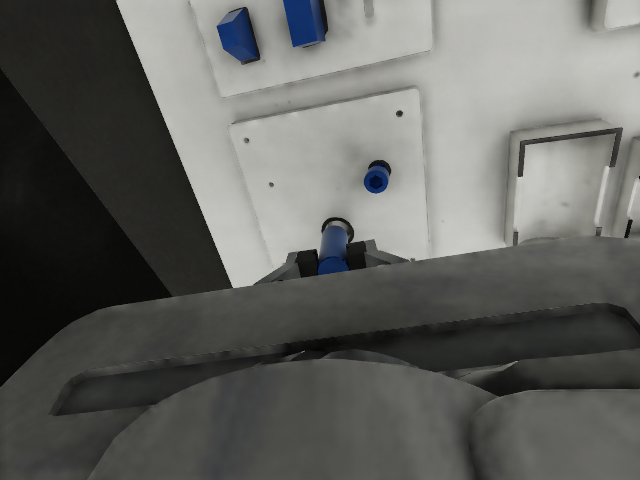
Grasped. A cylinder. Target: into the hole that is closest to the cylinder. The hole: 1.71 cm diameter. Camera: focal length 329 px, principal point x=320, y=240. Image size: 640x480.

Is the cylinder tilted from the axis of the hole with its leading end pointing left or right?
Left

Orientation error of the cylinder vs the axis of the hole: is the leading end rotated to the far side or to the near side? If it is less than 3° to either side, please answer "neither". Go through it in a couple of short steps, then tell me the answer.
Leading end at x=334, y=237
30 mm back along its center line: x=333, y=255
If it were straight, that would be at x=323, y=264
The difference has a component of 11.2 px to the near side
At about 1.49 px/mm, that's 11.2 / 1.49 = 7.5 mm
Its back end leans asin(7.5 / 30) = 14° that way, so its leading end points to the far side
So: Far side
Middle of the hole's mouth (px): x=337, y=232
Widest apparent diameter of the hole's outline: 26 px
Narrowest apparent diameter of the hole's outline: 22 px
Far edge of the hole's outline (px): x=333, y=242
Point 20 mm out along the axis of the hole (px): x=330, y=248
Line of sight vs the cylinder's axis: 19°
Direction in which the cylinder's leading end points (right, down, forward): [0.06, -0.33, 0.94]
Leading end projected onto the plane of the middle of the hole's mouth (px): x=338, y=229
